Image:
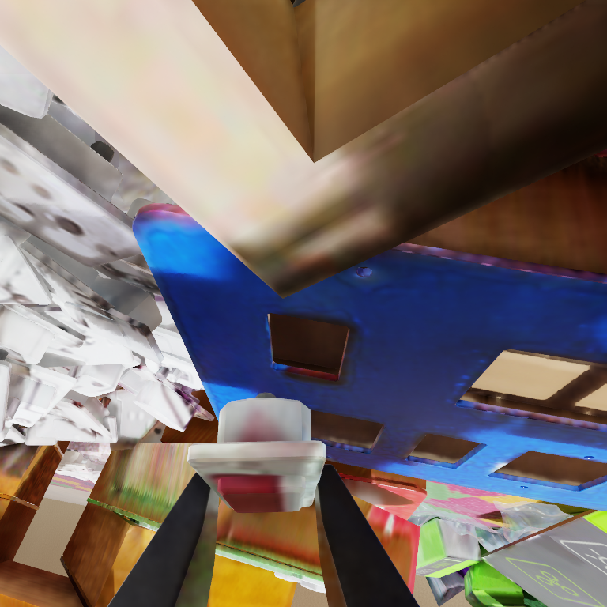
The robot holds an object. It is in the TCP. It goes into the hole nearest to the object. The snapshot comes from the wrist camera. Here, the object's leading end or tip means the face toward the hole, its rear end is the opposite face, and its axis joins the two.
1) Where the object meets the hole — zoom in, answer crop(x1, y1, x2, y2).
crop(140, 300, 430, 590)
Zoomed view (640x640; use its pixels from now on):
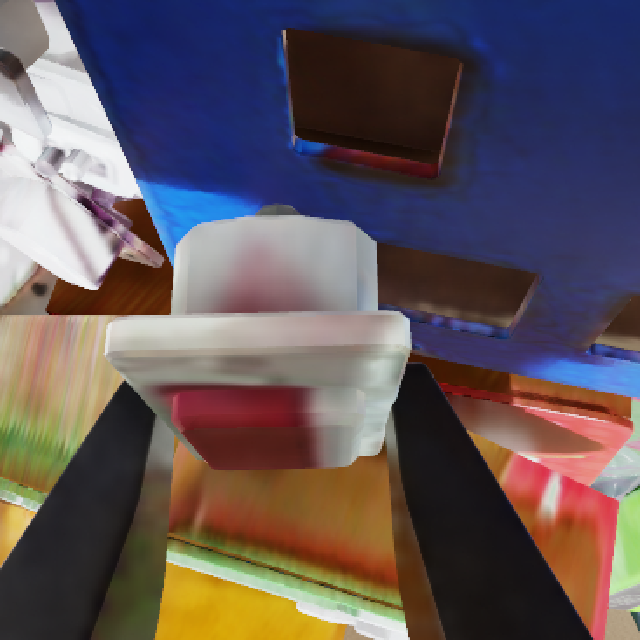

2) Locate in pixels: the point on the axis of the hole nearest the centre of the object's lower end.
x=338, y=251

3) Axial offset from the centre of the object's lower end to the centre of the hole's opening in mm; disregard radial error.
17.6 mm

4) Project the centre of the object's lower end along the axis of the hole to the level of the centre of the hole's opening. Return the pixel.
x=314, y=92

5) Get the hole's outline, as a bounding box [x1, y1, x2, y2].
[279, 26, 464, 178]

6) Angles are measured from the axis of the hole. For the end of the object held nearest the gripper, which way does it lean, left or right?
right

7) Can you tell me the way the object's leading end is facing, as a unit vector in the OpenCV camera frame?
[-0.03, -0.84, 0.54]

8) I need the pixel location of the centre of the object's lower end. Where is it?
x=280, y=232

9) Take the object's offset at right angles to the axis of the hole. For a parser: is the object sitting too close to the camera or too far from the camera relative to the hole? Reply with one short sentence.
It is too close to the camera.

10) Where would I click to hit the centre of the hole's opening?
x=367, y=111

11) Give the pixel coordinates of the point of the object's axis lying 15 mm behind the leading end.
x=278, y=376

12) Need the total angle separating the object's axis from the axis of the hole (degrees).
12.8
